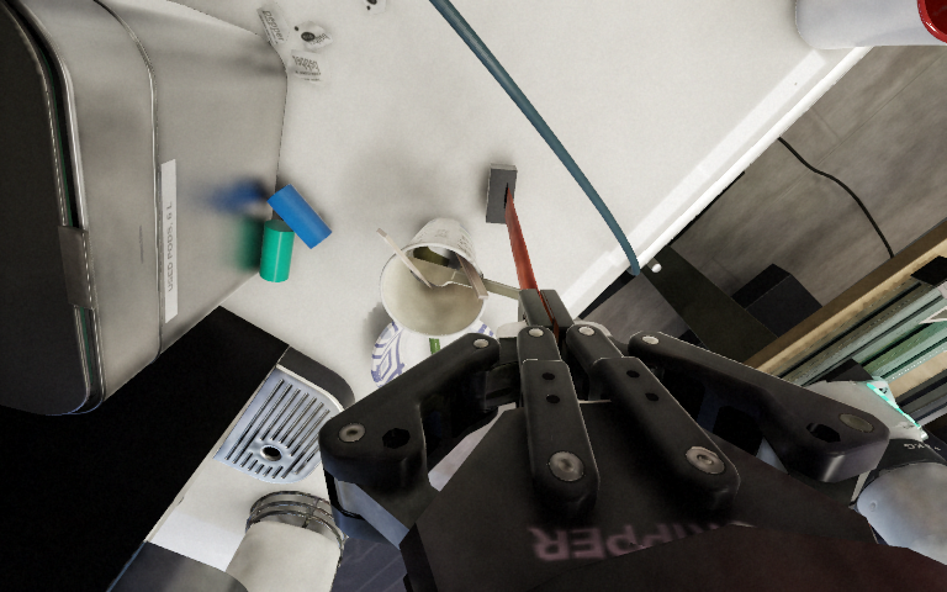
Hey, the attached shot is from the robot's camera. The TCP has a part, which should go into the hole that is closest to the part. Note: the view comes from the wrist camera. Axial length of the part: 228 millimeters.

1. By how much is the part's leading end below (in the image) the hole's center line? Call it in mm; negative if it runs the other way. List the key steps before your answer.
Leading end at (506,202), hole at (506,196)
Gap along the axis ≈ 24.4 mm
Pushed straight in, it lands at (505,195)
Its miss has a component of 1.4 px up in the image
Scale that way ≈ 1.06 px/mm
Offset = 1.4 / 1.06 = 1.3 mm
=> -1.3
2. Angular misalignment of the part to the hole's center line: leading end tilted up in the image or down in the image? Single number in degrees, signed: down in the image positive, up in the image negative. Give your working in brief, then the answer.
Leading end at (506,202)
50 mm back along its center line: (510,218)
If it were straight, that would be at (510,218)
The difference has a component of 0.5 px up in the image
At about 1.26 px/mm, that's 0.5 / 1.26 = 0.4 mm
Its rear end leans asin(0.4 / 50) = 0° that way
=> 0
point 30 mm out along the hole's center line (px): (508,205)
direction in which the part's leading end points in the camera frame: [0.01, -0.46, 0.89]
